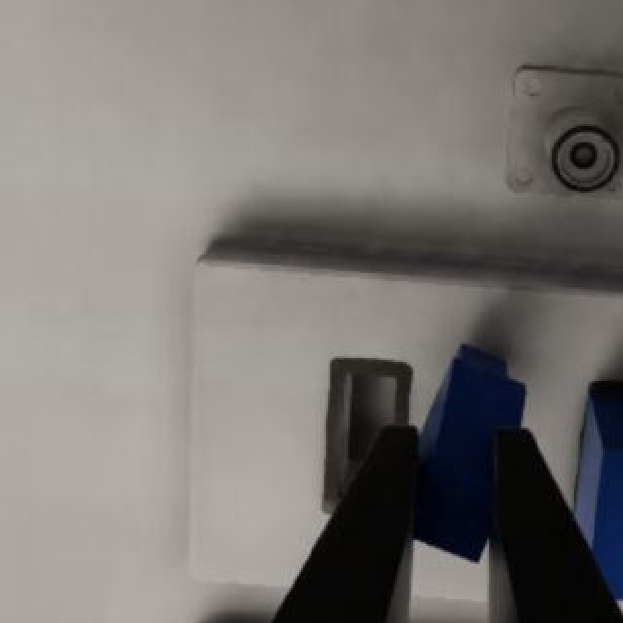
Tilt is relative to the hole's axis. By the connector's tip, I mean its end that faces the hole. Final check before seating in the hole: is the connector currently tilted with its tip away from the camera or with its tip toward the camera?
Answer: It is tilted with its tip 3° away from the camera.

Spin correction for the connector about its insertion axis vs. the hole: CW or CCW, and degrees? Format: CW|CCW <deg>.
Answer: CCW 18

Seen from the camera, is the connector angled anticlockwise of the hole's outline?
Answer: No

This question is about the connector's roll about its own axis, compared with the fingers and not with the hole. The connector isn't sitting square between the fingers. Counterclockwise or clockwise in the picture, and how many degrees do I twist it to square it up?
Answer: Counterclockwise, 20°

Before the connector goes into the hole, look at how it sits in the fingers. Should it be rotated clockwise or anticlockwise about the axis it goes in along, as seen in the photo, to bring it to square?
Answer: It should be rotated anticlockwise.

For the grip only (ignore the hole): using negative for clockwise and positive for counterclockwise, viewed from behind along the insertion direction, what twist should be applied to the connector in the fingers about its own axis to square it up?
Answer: 20°

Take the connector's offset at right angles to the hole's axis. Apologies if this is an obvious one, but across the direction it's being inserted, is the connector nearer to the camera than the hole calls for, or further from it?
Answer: nearer

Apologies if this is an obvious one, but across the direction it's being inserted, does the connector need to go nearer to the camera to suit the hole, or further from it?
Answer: further

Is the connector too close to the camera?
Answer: Yes.

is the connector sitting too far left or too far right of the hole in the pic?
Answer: too far right
